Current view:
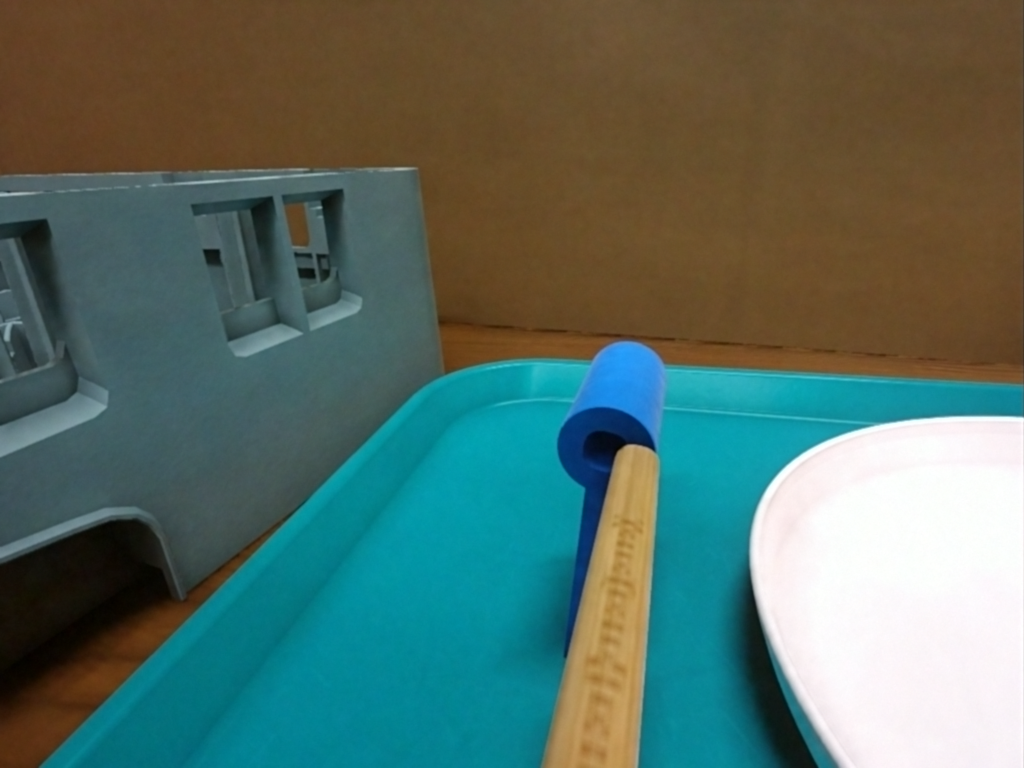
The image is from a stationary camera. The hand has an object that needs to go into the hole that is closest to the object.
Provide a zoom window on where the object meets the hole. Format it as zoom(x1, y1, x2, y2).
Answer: zoom(550, 370, 750, 570)
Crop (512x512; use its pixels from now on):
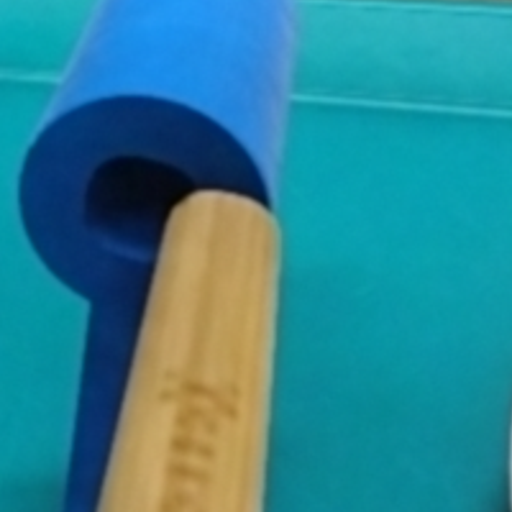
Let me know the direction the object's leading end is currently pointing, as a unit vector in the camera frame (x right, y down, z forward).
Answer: [0.27, -0.34, 0.90]
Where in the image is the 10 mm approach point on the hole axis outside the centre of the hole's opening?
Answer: [119, 282]
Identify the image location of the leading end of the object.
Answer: [222, 236]
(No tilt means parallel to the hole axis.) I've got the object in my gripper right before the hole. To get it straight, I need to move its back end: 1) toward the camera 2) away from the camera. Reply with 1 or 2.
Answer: 2
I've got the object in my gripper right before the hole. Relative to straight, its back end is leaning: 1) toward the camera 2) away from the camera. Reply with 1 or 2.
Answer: 1
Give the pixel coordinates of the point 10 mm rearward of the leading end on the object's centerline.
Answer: [209, 316]
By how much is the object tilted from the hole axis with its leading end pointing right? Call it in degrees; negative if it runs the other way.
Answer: -1
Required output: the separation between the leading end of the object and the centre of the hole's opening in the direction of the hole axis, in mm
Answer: 8.0
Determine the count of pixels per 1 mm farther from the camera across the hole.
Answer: 12.4
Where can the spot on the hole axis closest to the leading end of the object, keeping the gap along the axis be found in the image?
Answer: [124, 267]
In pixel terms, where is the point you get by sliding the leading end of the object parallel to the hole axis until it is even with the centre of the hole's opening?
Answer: [233, 179]
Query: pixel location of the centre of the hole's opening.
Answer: [141, 209]
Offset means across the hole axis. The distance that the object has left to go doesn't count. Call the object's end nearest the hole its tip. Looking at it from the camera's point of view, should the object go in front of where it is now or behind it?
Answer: behind
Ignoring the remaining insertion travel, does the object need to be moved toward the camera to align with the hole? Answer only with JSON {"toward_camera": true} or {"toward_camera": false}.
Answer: {"toward_camera": false}
